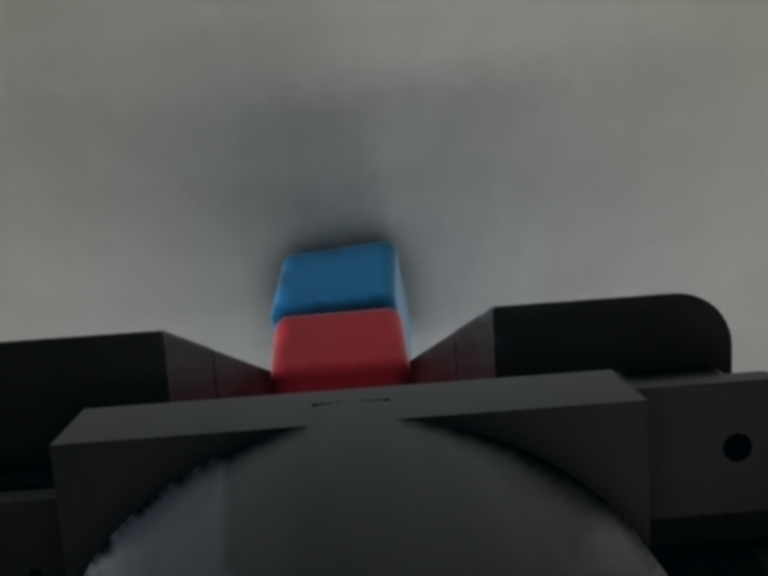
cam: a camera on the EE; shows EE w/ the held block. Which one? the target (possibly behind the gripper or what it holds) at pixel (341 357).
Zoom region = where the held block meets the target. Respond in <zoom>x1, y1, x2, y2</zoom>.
<zoom>230, 230, 500, 500</zoom>
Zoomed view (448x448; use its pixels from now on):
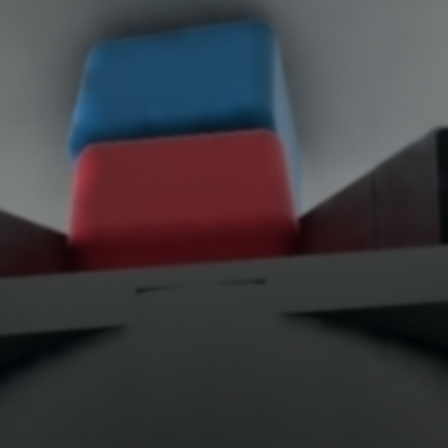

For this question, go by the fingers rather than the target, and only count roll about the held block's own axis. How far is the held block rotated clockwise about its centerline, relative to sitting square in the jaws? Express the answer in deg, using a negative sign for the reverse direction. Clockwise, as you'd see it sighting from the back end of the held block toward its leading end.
-1

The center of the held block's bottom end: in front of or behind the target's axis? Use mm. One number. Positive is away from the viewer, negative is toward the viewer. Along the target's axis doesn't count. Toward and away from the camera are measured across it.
-2

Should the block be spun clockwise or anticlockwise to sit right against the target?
anticlockwise

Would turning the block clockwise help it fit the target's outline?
No.

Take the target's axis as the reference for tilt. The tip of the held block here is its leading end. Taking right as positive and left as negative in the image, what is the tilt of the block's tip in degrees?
-4°

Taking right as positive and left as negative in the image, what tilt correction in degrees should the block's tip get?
4°

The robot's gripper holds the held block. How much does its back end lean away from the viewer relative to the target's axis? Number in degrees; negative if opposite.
-8

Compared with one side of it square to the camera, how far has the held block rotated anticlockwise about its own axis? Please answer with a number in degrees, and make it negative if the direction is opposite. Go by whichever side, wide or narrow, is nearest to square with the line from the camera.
3
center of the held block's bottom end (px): (187, 225)
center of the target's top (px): (185, 211)
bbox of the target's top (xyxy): [66, 116, 299, 299]
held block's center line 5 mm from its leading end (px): (188, 245)
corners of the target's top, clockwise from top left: (66, 144), (266, 116), (299, 274), (111, 299)
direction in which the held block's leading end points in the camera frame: [-0.06, -0.40, 0.92]
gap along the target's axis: 6 mm
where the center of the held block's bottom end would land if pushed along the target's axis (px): (190, 200)
